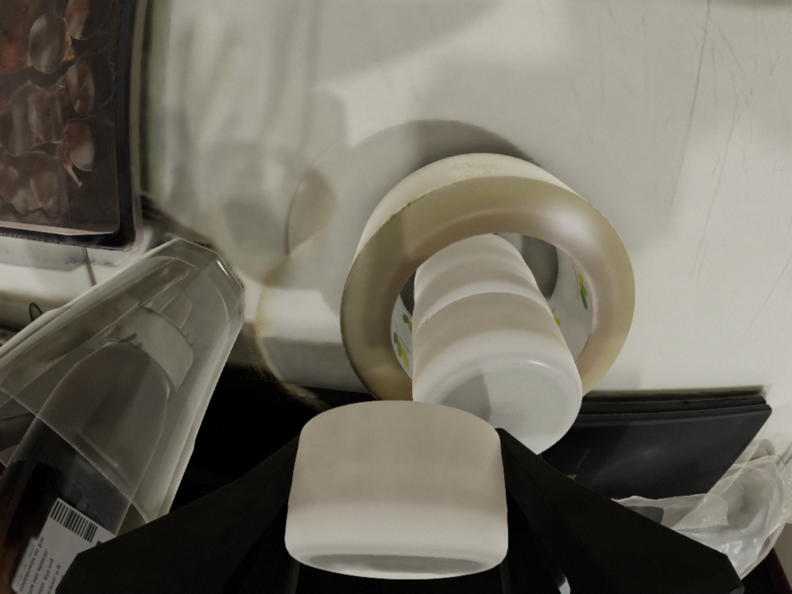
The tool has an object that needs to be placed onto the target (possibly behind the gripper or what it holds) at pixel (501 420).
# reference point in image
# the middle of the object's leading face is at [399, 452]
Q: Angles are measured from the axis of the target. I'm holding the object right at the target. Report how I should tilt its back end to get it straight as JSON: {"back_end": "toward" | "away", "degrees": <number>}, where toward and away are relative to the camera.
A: {"back_end": "toward", "degrees": 13}
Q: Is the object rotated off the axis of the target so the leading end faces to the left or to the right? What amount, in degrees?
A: Right, 1°
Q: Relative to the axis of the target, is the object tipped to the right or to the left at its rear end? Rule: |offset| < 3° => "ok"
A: ok
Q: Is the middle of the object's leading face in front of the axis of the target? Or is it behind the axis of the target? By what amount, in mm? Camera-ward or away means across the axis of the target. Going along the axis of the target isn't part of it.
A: In front, 5 mm
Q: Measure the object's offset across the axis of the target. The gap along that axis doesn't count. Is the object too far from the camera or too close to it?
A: Too close to the camera, by 5 mm.
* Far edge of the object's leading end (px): [412, 485]
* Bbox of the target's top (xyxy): [418, 354, 581, 469]
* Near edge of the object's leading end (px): [380, 400]
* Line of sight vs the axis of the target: 49°
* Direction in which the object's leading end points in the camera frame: [0.04, -0.68, 0.73]
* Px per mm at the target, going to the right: 3.3
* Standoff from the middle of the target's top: 13 mm
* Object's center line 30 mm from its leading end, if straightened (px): [393, 553]
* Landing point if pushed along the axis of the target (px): [401, 418]
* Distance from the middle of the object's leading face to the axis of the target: 30 mm
